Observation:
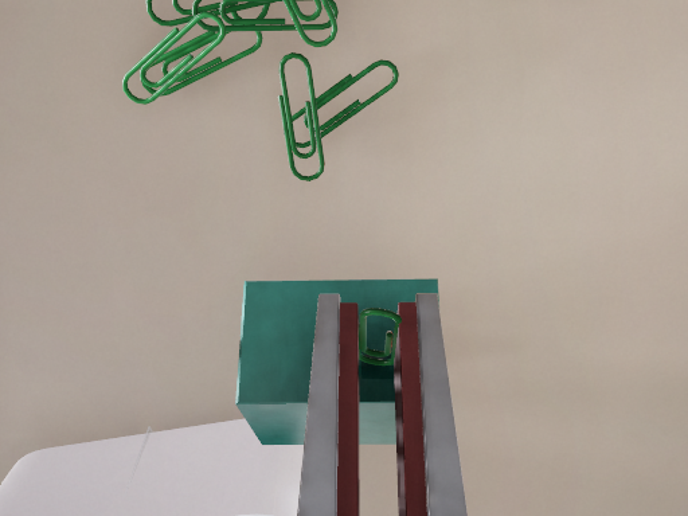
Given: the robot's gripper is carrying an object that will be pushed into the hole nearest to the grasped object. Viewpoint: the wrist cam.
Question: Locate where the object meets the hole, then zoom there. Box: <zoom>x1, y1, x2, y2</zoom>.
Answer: <zoom>300, 270, 440, 410</zoom>
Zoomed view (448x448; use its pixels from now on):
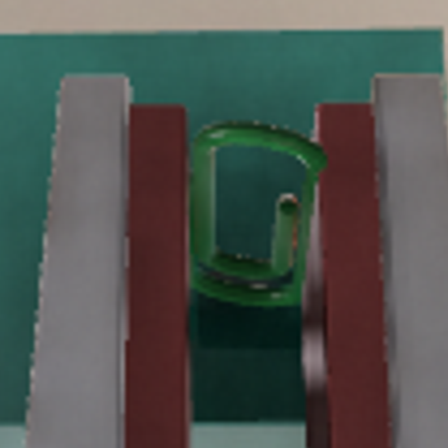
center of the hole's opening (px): (277, 308)
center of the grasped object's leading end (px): (243, 297)
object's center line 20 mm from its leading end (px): (247, 192)
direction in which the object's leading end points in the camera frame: [0.03, 0.41, 0.91]
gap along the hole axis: 2 mm
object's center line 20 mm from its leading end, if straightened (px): (244, 181)
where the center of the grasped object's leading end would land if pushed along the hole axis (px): (243, 309)
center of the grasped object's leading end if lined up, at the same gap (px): (277, 296)
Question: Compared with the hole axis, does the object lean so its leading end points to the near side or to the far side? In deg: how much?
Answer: 2° to the far side
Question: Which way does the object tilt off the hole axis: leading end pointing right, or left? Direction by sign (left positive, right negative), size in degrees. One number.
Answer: 1
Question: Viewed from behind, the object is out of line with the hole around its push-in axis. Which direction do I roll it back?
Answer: Counterclockwise
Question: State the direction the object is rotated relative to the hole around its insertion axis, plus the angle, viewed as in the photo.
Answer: clockwise, 10°
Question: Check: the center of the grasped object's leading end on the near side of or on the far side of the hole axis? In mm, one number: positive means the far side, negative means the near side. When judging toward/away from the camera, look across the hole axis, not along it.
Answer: 0
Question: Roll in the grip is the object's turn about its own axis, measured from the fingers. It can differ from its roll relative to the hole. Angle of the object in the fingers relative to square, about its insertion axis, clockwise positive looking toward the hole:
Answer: +10°
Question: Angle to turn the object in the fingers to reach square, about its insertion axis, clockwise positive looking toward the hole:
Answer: -10°
